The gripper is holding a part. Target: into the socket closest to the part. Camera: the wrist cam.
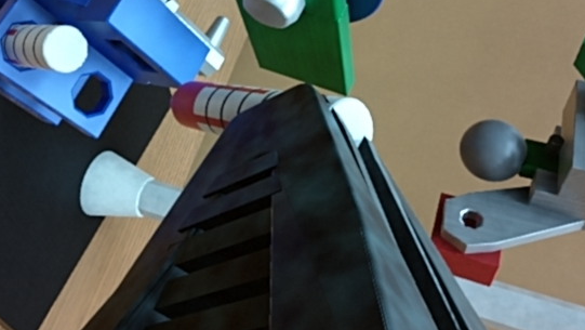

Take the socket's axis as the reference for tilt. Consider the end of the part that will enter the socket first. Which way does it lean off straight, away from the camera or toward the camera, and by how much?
Away from the camera, 11.0°
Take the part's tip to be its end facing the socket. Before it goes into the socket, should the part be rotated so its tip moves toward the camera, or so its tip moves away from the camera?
It should be rotated so its tip moves toward the camera.
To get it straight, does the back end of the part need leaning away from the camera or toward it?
Away from the camera
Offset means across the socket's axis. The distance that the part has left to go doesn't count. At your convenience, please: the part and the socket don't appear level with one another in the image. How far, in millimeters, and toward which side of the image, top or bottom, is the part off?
Toward the top, 1.9 mm
